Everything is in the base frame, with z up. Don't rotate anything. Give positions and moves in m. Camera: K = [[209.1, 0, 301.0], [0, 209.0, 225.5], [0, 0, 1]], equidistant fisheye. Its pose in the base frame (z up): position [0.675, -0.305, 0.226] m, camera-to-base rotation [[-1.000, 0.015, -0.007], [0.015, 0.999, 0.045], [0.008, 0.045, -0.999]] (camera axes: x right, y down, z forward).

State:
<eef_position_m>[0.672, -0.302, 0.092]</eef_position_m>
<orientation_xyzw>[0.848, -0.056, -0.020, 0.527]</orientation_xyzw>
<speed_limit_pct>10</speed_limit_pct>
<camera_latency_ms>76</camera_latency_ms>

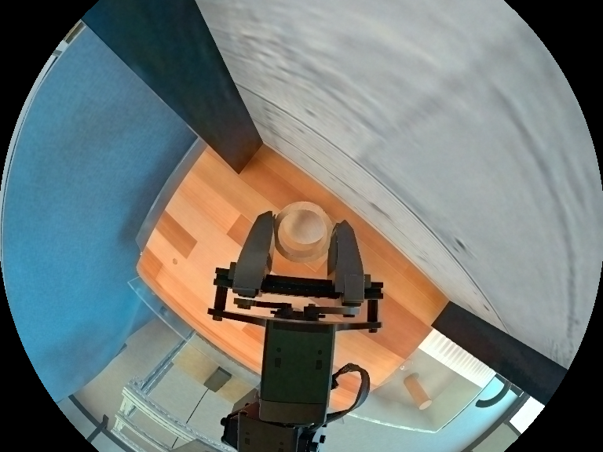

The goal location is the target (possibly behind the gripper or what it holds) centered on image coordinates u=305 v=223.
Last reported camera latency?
76 ms
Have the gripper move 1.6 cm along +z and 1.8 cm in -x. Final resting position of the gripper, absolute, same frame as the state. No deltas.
[0.654, -0.302, 0.108]
